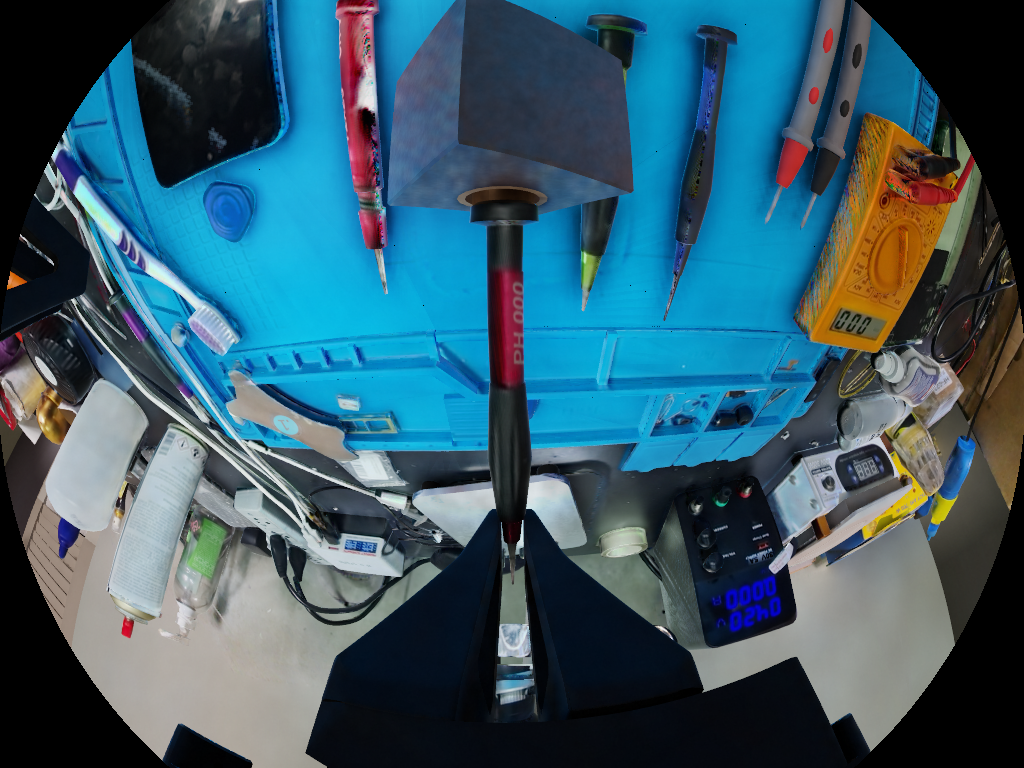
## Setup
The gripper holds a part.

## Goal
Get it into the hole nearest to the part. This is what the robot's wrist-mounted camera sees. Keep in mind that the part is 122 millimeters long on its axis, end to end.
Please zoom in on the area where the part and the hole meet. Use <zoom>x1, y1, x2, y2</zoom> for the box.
<zoom>300, 100, 680, 480</zoom>
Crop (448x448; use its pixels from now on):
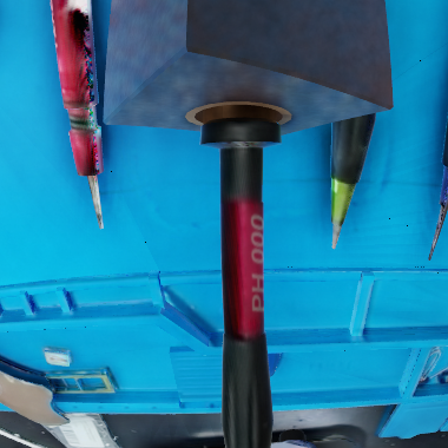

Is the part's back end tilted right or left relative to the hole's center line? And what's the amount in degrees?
right, 1 degree

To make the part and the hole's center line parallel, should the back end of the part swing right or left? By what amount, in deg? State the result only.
left, 1 degree

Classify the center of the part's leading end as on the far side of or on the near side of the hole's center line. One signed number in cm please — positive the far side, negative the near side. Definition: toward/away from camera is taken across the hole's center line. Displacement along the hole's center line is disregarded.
-0.36

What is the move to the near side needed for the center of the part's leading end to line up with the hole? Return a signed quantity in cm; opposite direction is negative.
-0.36

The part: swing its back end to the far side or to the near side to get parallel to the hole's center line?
near side

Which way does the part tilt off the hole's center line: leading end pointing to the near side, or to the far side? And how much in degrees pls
near side, 9 degrees

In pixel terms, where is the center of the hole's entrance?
(238, 117)

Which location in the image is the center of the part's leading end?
(240, 121)

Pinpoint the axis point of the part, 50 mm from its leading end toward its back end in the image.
(245, 370)

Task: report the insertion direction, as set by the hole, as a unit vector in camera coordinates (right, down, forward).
[0.00, -0.97, -0.24]

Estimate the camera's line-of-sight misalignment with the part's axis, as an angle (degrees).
84 degrees

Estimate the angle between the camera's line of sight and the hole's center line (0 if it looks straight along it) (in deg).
74 degrees

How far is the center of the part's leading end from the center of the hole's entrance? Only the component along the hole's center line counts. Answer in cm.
0.18 cm

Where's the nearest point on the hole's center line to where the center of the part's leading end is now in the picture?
(238, 126)
